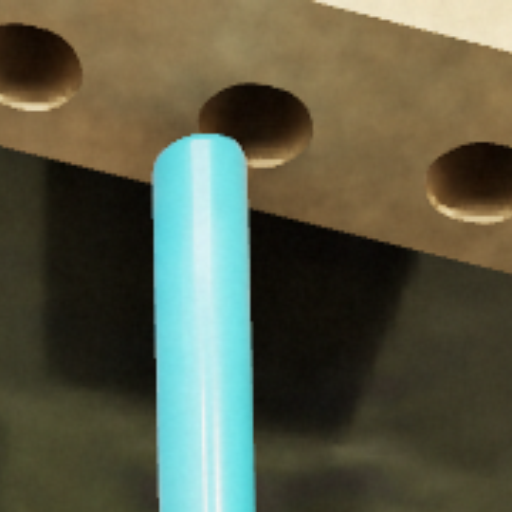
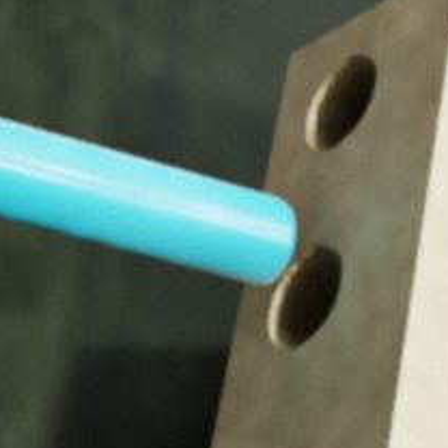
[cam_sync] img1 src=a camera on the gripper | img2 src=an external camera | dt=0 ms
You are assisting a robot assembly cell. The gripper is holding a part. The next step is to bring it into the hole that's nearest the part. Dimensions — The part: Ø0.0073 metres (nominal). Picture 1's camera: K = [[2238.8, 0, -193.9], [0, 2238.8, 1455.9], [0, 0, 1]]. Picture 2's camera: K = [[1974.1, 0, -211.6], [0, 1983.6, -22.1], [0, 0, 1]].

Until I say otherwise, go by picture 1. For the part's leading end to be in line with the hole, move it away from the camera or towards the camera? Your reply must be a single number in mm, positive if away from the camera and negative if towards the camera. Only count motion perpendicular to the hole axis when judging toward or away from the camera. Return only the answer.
-0.5
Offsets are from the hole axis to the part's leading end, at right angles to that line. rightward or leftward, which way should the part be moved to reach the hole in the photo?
rightward
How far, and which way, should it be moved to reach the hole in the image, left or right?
3.8 mm right
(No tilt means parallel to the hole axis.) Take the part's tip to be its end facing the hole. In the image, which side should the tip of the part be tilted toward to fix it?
Right
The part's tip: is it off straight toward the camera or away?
Toward, by 3°.
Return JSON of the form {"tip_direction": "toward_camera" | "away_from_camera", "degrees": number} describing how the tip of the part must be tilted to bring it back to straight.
{"tip_direction": "away_from_camera", "degrees": 3}
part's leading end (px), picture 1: (199, 156)
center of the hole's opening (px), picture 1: (255, 126)
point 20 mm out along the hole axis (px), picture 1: (208, 362)
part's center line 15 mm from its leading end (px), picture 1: (203, 341)
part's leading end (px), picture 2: (275, 243)
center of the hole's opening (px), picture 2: (304, 297)
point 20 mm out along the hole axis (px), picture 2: (95, 185)
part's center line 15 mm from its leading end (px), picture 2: (113, 198)
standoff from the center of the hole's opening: 2.9 mm
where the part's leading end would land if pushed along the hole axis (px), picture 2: (304, 259)
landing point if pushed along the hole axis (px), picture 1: (206, 122)
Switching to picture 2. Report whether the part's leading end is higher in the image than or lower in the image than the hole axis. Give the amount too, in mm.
2.7 mm higher
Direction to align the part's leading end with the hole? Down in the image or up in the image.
down
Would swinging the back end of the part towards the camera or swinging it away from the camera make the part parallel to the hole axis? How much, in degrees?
5° away
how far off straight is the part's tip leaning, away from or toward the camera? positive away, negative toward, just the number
+5°
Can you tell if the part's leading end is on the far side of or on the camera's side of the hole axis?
far side
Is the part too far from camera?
Yes
